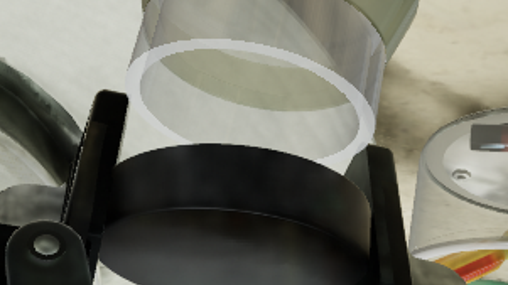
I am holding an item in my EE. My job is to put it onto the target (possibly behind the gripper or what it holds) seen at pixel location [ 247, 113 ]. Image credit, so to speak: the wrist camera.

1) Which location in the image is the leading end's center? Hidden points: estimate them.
(233, 208)

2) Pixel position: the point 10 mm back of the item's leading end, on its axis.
(228, 258)

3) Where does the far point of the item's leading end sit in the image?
(222, 255)

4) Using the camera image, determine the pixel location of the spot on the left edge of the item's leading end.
(100, 191)

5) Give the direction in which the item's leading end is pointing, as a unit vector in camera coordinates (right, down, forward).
[0.11, -0.89, 0.44]

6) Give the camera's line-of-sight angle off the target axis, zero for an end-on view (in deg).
62

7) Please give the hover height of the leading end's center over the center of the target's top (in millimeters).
6.4

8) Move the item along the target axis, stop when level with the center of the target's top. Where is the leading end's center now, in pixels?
(240, 177)

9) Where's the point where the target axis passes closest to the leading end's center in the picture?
(238, 148)

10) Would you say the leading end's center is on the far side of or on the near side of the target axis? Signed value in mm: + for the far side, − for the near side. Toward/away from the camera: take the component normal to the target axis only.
25.7

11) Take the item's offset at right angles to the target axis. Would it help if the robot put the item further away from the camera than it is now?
No

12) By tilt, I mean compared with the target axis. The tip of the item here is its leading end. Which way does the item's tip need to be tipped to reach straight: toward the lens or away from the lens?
Toward the lens, by 3°.

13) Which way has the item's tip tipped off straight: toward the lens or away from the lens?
Away from the lens, by 3°.

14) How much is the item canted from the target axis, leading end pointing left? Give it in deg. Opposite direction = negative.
7

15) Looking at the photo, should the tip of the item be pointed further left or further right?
It should be pointed further right.

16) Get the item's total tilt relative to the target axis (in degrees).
8
